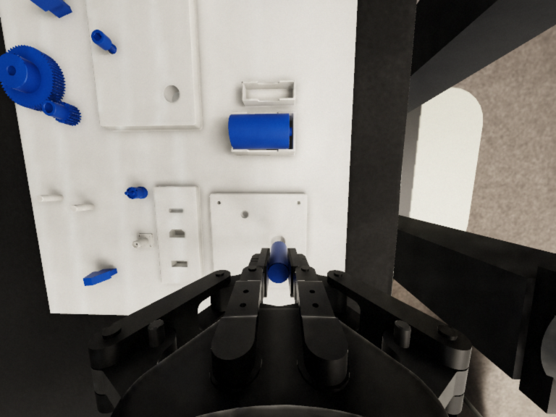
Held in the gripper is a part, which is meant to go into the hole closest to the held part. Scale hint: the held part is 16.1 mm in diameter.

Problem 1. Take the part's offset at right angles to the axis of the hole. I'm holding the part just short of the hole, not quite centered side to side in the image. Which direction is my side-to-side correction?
Leftward.

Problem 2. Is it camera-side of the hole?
Yes.

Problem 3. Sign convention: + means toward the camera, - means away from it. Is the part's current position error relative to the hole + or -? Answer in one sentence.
The error is +.
